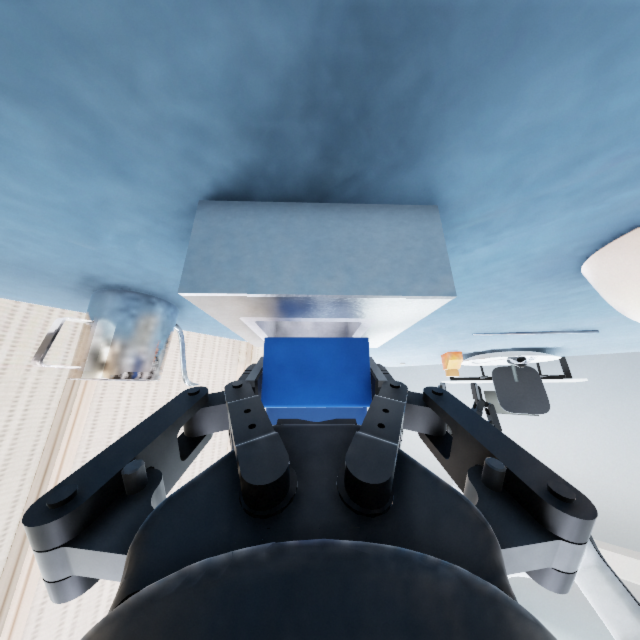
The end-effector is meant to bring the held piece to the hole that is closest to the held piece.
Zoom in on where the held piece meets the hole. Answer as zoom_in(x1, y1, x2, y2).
zoom_in(210, 290, 420, 500)
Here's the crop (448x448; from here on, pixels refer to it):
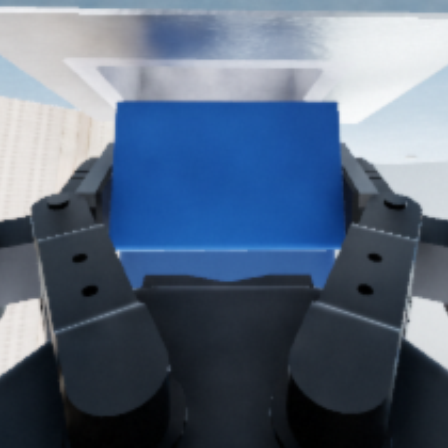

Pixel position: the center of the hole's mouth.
[212, 95]

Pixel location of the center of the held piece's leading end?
[227, 113]

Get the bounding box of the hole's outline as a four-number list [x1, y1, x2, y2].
[93, 66, 325, 114]

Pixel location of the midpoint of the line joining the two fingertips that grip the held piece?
[227, 170]

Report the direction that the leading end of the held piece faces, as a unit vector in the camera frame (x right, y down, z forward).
[0.00, -0.98, 0.22]

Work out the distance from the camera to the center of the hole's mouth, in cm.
15.5 cm

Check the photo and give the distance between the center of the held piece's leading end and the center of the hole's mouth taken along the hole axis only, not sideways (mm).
5

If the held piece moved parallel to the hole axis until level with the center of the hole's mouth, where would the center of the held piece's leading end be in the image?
[227, 97]

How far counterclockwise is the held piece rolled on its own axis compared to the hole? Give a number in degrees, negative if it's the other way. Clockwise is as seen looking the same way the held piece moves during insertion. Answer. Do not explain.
0

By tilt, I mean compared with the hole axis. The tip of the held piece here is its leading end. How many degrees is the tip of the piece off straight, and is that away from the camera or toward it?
5°, toward the camera

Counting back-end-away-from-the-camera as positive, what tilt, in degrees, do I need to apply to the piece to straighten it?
-5 degrees

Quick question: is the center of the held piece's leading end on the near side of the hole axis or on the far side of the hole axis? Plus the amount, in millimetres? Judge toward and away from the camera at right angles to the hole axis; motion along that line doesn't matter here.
Can't tell exactly from this view: probably between 3 mm to the near side and 11 mm to the far side. A closer look or another angle would help.
